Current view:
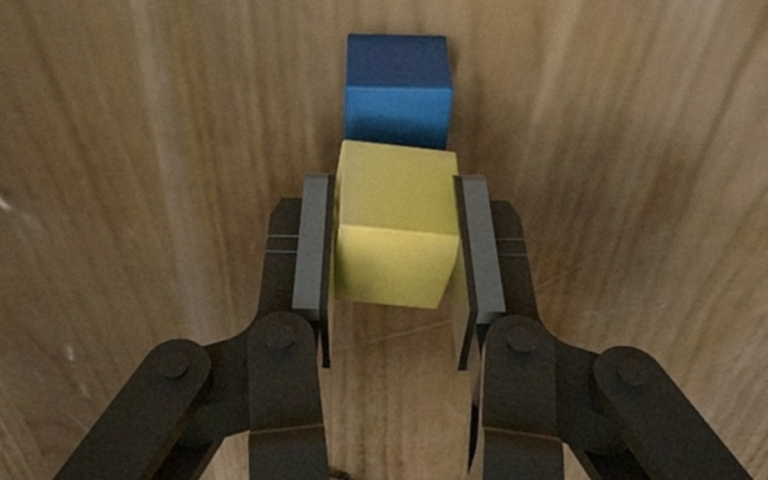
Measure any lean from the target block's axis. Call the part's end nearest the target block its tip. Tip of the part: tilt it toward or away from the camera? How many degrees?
Away, 6.2°
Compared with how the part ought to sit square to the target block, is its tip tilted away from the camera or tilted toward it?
Toward it
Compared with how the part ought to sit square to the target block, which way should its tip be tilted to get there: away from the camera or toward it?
Away from the camera
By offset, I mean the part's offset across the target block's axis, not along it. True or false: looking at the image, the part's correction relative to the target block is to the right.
True
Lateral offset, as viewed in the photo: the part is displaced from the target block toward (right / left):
Left
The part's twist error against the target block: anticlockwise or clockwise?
The twist error is clockwise.
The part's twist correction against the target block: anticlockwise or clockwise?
The twist correction is anticlockwise.
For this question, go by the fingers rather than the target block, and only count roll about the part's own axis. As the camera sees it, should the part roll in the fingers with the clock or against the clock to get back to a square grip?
against the clock
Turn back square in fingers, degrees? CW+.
-7.9°
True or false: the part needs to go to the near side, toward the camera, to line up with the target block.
True
